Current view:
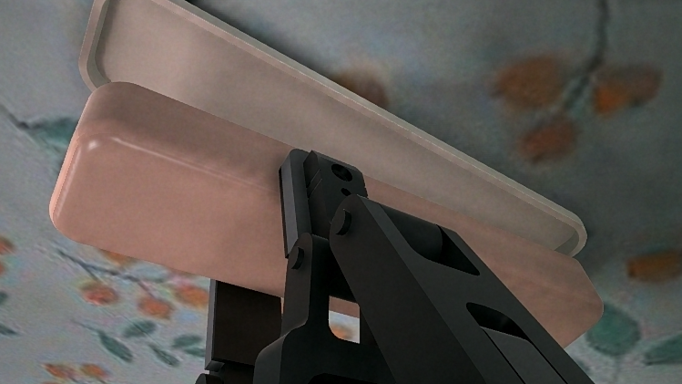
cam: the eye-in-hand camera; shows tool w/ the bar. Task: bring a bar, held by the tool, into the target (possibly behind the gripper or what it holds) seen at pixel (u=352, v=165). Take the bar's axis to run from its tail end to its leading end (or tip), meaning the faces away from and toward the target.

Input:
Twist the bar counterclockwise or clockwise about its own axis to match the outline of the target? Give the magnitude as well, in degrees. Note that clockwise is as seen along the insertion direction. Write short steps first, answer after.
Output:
Across its leading end, its midline runs from (77, 130) to (554, 297)
Matched to the target, that would run from (75, 135) to (556, 294)
So it's rolled about 1° clockwise
Final answer: Counterclockwise, 1 degree
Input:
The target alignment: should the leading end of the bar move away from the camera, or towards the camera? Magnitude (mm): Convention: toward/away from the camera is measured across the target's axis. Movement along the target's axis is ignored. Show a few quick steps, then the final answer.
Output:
Leading end at (363, 230), target at (352, 165)
Gap along the axis ≈ 22.7 mm
Pushed straight in, it lands at (367, 187)
Its miss has a component of 19.7 px away from the camera
Scale that way ≈ 2.0 px/mm
Offset = 19.7 / 2.0 = 9.8 mm
Final answer: Towards, 9.8 mm
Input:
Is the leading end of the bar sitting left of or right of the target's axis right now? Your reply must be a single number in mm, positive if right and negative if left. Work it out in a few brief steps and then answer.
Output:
Leading end at (363, 230), target at (352, 165)
Gap along the axis ≈ 22.7 mm
Pushed straight in, it lands at (367, 187)
Its miss has a component of 17.4 px right
Scale that way ≈ 2.66 px/mm
Offset = 17.4 / 2.66 = 6.5 mm
Final answer: 6.5
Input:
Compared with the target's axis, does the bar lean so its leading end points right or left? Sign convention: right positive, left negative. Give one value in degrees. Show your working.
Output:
Leading end at (363, 230)
10 mm back along its center line: (368, 251)
If it were straight, that would be at (361, 252)
The difference has a component of 6.4 px right
At about 2.96 px/mm, that's 6.4 / 2.96 = 2.2 mm
Its tail end leans asin(2.2 / 10) = 13° that way, so its leading end points left
Final answer: -13
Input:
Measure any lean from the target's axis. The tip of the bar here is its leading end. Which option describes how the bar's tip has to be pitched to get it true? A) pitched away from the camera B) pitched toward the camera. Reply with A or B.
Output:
B
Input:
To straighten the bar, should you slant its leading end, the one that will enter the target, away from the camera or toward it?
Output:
toward
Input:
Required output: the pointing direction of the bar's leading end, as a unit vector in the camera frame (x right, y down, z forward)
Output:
[-0.12, -0.65, 0.75]
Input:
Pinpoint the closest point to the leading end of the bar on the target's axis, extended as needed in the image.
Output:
(347, 208)
